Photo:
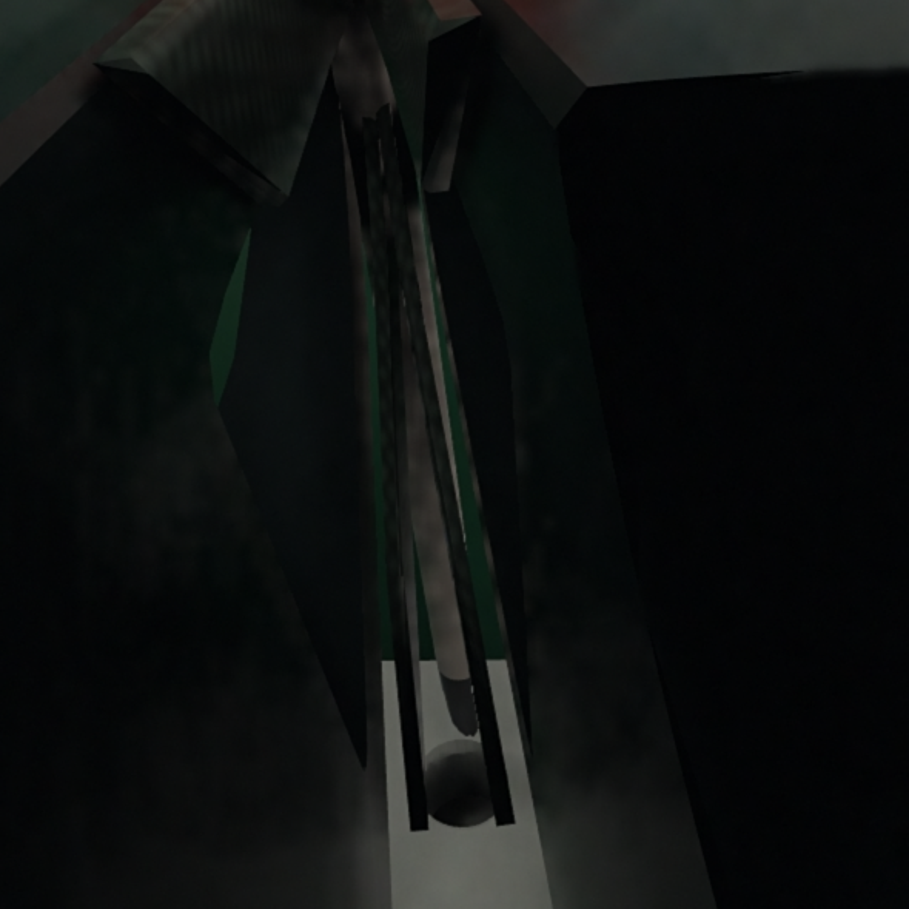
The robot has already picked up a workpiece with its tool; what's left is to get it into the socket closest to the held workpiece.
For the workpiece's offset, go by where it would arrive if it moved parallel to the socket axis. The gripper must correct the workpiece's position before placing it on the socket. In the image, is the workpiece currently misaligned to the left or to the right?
To the right

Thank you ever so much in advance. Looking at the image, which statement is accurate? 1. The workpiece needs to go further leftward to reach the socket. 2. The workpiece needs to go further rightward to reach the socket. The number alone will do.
1

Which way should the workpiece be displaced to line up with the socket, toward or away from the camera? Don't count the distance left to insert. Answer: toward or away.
toward

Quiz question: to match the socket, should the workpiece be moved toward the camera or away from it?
Toward it
